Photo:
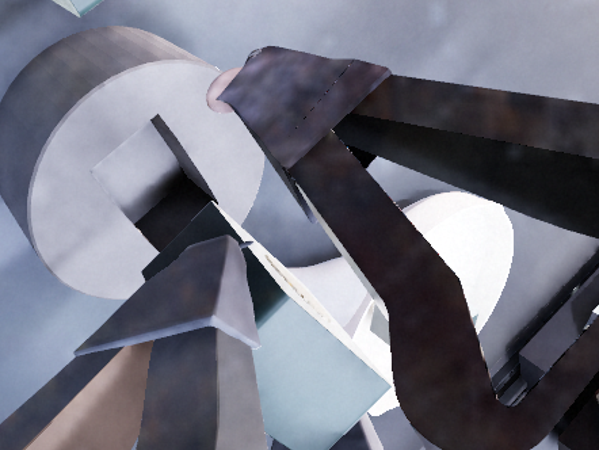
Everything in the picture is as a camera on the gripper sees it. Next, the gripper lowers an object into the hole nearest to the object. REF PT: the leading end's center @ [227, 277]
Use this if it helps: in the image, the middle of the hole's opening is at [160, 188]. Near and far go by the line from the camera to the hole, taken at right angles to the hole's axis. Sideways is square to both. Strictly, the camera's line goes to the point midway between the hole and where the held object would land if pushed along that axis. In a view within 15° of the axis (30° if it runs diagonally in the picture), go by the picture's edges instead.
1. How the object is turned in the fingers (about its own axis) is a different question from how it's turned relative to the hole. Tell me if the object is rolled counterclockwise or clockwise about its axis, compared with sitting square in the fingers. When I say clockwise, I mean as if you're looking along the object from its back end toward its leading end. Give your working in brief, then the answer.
Across its leading end, its midline runs from [195, 310] to [260, 244]
Square in the fingers, that would run from [191, 307] to [263, 248]
So it's rolled about 8° counterclockwise
=> Counterclockwise
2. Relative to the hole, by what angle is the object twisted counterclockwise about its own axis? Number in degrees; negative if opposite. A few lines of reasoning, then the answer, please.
Across its leading end, its midline runs from [195, 310] to [260, 244]
Matched to the hole, that would run from [190, 305] to [264, 249]
So it's rolled about 10° counterclockwise
=> +10
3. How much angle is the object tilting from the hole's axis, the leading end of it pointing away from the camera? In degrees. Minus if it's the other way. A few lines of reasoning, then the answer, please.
Leading end at [227, 277]
30 mm back along its center line: [285, 362]
If it were straight, that would be at [314, 363]
The difference has a component of 17.8 px closer to the camera
At about 2.81 px/mm, that's 17.8 / 2.81 = 6.3 mm
Its back end leans asin(6.3 / 30) = 12° that way, so its leading end points farther from the camera
=> +12
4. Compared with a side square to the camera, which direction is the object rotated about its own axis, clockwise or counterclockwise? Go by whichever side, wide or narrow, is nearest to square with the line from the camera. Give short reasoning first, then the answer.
Across its leading end, its midline runs from [195, 310] to [260, 244]
Square to the camera, that would run from [189, 304] to [265, 251]
So it's rolled about 13° counterclockwise
=> Counterclockwise
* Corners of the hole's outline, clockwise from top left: [87, 172], [159, 112], [220, 202], [160, 256]
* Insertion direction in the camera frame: [-0.55, -0.41, 0.73]
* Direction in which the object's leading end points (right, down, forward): [-0.35, -0.36, 0.86]
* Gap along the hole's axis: 37.2 mm
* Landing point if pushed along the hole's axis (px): [151, 202]
